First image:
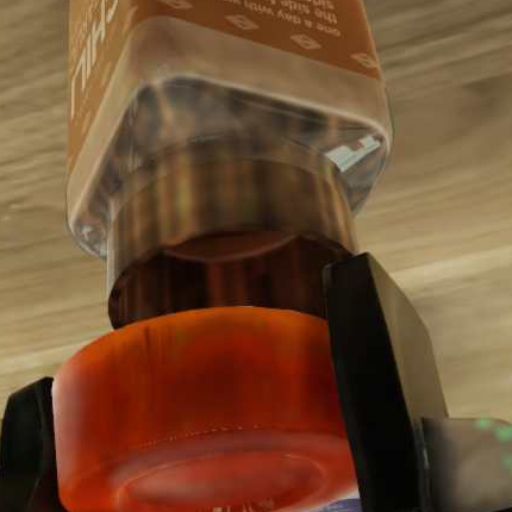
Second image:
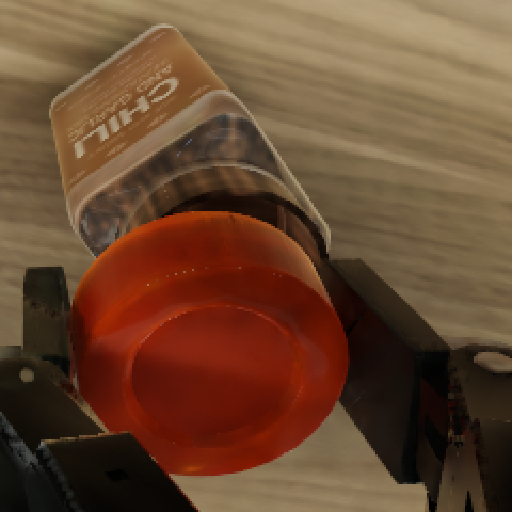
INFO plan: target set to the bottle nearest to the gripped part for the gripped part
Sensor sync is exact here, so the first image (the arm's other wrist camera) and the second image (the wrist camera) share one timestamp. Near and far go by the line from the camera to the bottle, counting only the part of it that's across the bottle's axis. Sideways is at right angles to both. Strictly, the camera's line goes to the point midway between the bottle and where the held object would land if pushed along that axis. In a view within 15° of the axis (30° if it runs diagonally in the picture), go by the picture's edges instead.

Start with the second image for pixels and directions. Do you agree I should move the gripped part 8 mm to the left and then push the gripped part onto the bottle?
Not yet. That move goes the wrong way. Swing the gripped part's back end 4 degrees to the right and 5 degrees toward the viewer, pivoting on its leading end. Shift the gripped part 8 mm to the right. Then push it straight on.
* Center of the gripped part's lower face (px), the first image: (207, 381)
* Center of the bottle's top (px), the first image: (237, 306)
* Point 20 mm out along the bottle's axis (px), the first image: (251, 432)
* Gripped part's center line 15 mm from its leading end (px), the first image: (219, 482)
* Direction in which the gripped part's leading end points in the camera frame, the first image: [-0.10, -0.87, 0.48]
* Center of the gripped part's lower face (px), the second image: (195, 320)
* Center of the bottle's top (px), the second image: (228, 282)
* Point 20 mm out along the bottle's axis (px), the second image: (257, 338)
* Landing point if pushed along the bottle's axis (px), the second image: (186, 298)
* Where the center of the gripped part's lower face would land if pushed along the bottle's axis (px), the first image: (203, 333)
